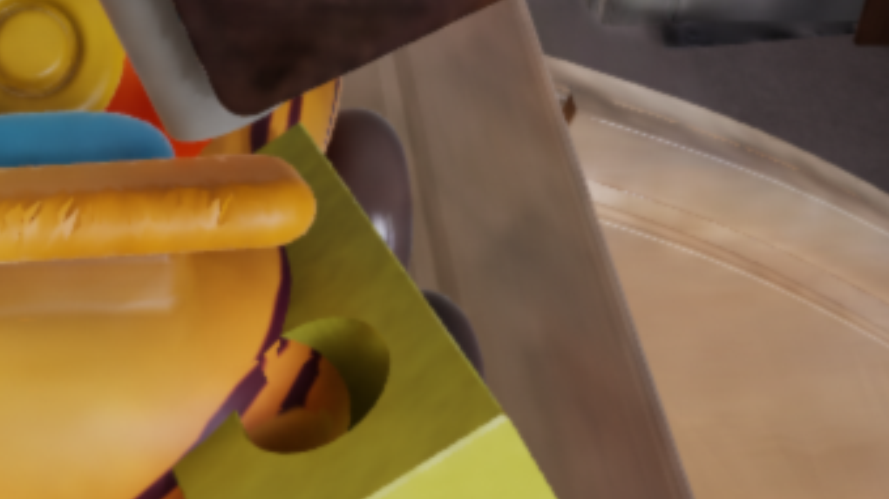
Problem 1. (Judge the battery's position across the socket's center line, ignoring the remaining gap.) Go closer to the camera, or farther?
Closer.
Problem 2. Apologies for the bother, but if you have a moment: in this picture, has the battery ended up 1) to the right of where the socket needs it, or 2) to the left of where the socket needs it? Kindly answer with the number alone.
1
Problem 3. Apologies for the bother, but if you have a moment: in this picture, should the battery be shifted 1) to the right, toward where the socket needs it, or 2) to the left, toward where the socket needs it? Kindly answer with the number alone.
2
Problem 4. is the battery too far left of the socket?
no
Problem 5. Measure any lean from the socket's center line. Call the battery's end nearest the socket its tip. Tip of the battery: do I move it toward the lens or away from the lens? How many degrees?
Away from the lens, 16°
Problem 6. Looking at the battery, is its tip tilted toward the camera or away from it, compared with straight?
toward
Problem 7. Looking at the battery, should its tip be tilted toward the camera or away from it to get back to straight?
away
